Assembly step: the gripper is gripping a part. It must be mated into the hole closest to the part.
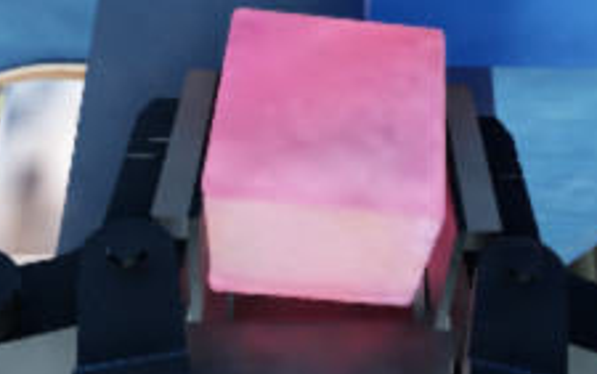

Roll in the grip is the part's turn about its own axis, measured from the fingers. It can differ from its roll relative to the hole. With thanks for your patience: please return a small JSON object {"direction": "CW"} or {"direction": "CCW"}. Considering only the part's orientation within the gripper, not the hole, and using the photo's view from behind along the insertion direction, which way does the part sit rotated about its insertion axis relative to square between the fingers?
{"direction": "CW"}

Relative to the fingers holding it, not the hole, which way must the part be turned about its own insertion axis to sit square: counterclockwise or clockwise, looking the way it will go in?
Counterclockwise

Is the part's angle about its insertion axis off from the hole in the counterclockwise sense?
No.

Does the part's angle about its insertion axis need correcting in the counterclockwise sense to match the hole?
Yes.

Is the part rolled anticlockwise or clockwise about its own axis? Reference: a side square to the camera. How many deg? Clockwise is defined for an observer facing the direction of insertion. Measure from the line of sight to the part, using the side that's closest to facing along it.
2° anticlockwise

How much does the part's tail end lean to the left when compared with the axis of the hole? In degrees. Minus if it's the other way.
-1

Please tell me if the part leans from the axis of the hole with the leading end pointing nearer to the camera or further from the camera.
Nearer

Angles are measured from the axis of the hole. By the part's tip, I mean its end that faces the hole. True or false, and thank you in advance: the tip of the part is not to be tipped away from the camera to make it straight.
False

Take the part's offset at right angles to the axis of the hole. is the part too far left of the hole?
yes

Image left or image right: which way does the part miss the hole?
Image left
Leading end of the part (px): (318, 208)
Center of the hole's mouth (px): (328, 224)
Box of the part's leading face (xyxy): [208, 119, 413, 308]
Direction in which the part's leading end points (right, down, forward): [-0.12, 0.59, 0.80]
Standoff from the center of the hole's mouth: 9 mm
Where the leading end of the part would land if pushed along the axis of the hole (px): (317, 222)
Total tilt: 8°
